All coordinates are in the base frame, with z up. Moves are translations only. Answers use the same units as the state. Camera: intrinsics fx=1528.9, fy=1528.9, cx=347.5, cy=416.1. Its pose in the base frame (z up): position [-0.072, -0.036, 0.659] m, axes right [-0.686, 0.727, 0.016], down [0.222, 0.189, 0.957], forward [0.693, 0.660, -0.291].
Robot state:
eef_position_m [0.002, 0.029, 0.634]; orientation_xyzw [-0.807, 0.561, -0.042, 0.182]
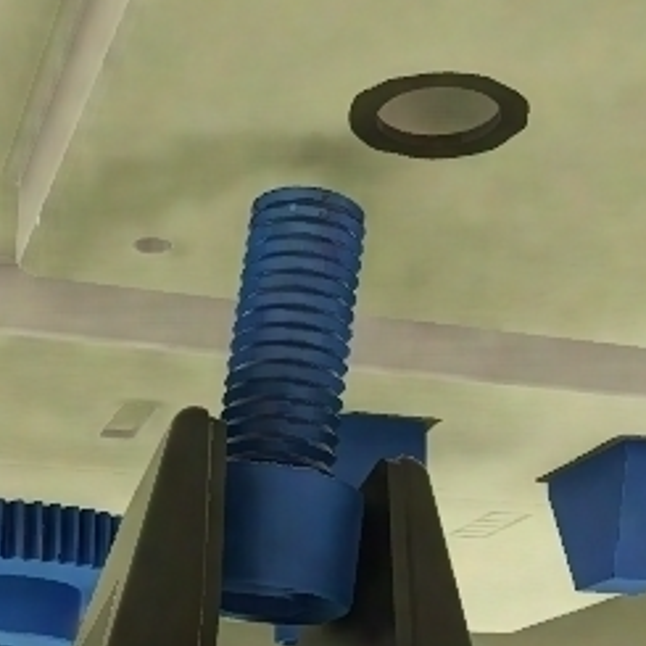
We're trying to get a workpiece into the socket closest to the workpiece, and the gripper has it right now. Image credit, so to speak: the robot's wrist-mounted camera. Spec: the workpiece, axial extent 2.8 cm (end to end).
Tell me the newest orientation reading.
[-0.807, 0.561, -0.042, 0.182]
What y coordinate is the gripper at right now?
0.029 m
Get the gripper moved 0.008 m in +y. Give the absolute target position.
[0.002, 0.037, 0.634]
